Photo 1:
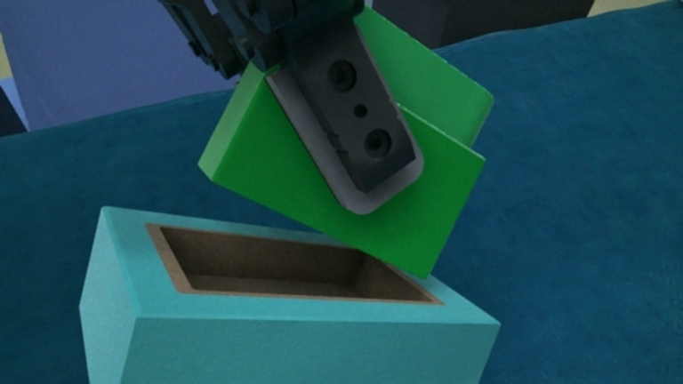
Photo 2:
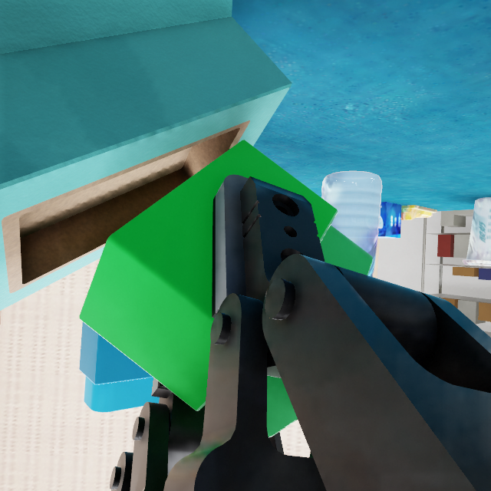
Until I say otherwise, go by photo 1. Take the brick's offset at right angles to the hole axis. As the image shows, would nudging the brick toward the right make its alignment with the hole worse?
No

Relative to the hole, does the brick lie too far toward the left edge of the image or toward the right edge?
It lies too far toward the left edge.

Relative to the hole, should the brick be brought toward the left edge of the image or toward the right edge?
It should be brought toward the right edge.

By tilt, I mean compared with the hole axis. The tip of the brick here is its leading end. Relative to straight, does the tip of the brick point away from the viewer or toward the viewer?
toward

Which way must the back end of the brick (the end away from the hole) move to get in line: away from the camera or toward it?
Toward it

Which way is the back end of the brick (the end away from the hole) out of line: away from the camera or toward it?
Away from the camera

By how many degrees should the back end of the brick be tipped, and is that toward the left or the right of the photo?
9.8°, toward the left.

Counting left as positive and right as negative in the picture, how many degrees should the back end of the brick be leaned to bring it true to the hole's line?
9.8°

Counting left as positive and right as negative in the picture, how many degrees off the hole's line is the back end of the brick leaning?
-9.8°

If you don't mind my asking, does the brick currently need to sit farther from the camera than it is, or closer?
closer

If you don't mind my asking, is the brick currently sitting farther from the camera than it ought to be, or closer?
farther

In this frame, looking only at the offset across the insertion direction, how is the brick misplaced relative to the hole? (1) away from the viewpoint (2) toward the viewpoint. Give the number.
1
